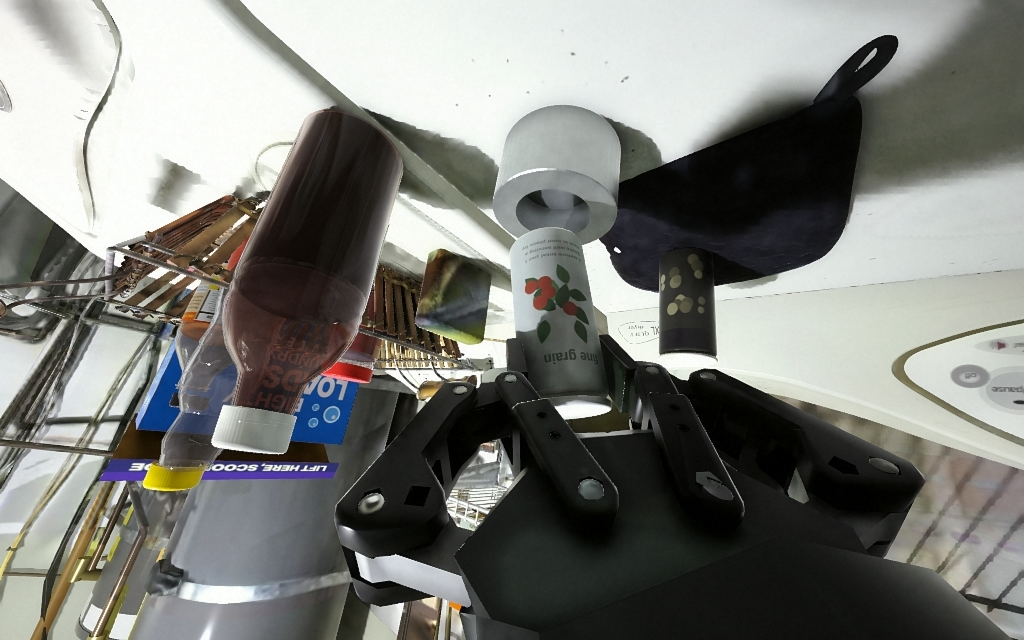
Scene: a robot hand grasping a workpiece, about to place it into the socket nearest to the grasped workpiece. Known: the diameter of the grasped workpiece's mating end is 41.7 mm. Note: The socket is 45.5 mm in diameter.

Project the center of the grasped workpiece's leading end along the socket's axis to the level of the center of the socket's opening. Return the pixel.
(550, 212)
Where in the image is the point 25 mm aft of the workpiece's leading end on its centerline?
(549, 287)
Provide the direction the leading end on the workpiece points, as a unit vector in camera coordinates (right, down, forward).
[-0.05, -0.91, 0.41]
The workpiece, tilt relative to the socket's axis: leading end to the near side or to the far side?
far side
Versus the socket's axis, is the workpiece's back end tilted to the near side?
yes
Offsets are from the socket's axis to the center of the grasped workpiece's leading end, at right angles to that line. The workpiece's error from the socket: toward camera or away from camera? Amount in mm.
Toward camera, 2.3 mm.
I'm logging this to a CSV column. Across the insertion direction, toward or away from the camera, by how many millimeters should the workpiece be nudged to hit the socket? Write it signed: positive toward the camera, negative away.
-2.3
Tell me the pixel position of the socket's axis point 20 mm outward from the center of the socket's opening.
(548, 244)
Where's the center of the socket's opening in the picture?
(552, 215)
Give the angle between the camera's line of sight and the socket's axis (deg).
53
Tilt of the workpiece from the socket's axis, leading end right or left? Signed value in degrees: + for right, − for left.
-12
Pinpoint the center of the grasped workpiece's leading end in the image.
(545, 249)
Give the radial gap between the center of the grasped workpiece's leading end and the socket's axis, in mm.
2.9
